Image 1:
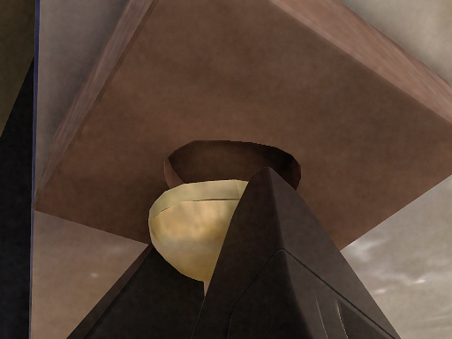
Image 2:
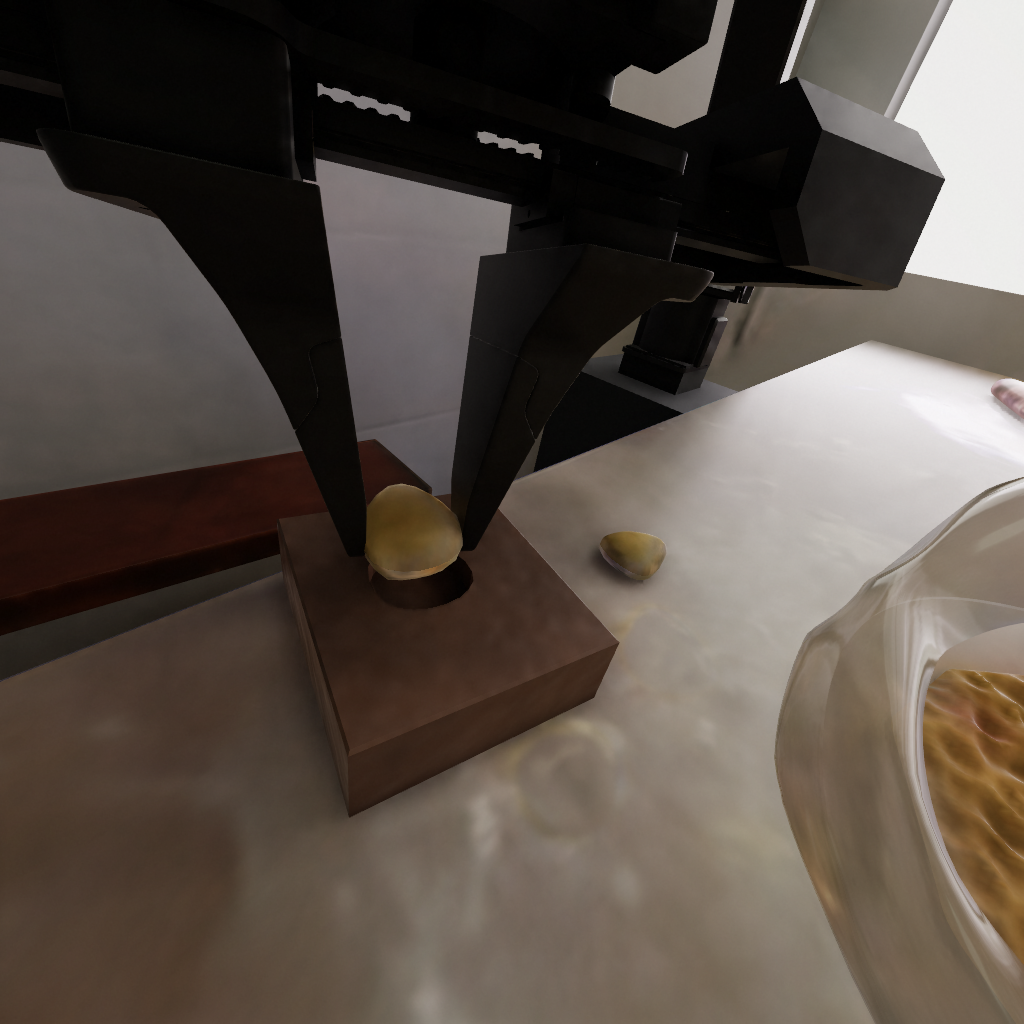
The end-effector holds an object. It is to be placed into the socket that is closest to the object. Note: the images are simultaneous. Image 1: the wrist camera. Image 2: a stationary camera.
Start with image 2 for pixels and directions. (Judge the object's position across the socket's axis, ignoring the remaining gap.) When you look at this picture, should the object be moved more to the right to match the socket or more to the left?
right

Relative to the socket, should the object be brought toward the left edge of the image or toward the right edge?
It should be brought toward the right edge.

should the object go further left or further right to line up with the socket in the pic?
further right

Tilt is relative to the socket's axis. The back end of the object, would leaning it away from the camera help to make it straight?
Yes

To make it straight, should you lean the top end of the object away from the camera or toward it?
away

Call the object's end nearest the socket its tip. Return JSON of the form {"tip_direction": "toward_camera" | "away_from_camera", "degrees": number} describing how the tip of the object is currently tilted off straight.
{"tip_direction": "away_from_camera", "degrees": 7}

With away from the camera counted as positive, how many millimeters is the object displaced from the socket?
1.5 mm
